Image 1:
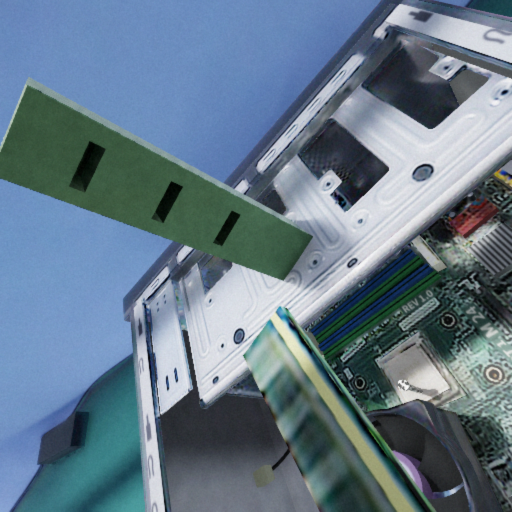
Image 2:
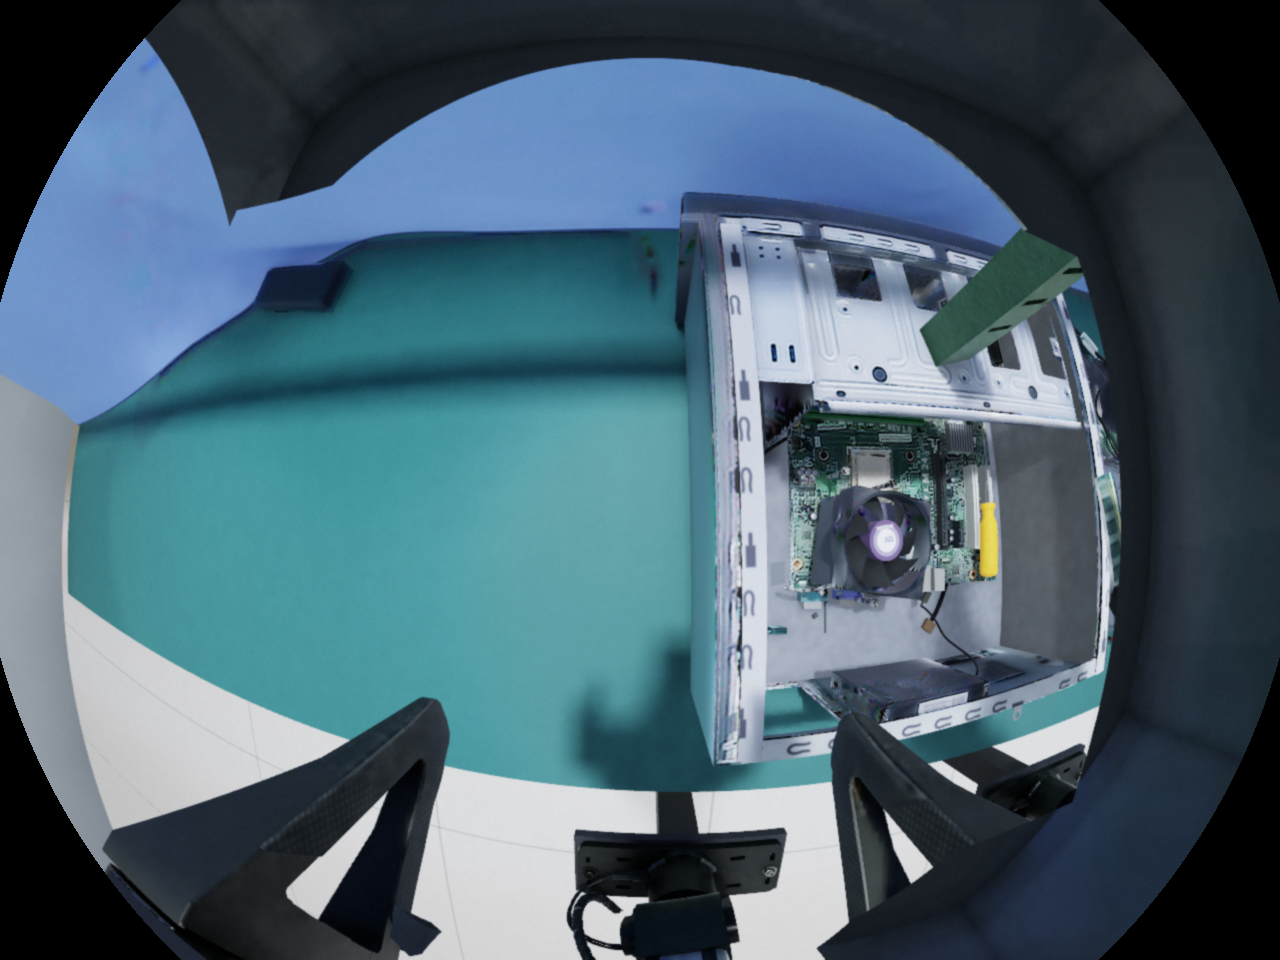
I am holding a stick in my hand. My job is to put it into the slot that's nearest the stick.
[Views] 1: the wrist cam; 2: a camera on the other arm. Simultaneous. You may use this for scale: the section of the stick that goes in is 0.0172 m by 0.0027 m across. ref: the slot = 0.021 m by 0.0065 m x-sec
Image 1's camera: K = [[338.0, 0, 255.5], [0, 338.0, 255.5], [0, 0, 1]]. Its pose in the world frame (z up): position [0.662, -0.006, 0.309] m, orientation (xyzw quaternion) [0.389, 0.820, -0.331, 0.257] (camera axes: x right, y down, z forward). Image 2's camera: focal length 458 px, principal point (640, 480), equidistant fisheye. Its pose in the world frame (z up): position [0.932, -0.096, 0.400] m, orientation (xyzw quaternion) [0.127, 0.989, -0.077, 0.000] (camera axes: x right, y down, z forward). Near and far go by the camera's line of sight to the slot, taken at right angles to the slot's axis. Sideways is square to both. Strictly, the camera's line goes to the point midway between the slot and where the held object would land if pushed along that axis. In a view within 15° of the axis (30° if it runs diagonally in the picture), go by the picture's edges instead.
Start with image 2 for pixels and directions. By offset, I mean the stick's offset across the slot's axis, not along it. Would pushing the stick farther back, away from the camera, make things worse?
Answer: No

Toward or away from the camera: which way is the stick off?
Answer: Toward the camera

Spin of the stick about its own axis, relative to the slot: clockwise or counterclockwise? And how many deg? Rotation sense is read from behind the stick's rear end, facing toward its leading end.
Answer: 1° clockwise

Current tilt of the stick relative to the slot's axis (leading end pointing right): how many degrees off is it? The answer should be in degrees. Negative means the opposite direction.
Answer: 0

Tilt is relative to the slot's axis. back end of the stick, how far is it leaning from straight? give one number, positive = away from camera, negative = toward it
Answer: -5°

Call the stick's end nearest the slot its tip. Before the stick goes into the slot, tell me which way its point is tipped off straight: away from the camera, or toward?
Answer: Away
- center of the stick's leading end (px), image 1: (264, 331)
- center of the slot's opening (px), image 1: (167, 202)
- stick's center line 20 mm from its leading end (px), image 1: (303, 396)
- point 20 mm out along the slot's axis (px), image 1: (179, 218)
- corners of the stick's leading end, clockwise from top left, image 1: (279, 305), (287, 308), (250, 356), (242, 354)
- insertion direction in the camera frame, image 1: [-0.47, -0.48, 0.74]
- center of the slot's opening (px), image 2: (1034, 302)
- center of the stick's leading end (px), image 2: (1103, 474)
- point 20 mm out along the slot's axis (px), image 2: (1049, 334)
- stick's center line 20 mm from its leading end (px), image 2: (1110, 511)
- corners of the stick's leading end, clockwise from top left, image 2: (1093, 478), (1108, 472), (1112, 471), (1097, 477)
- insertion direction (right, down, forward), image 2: [-0.25, -0.96, 0.15]
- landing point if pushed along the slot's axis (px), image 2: (1040, 298)
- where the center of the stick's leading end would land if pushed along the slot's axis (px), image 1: (161, 196)

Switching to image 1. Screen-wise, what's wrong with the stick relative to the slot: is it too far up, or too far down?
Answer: It's too far up on the screen.

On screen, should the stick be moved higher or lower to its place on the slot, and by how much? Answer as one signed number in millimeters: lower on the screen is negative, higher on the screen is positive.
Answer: -3.9 mm
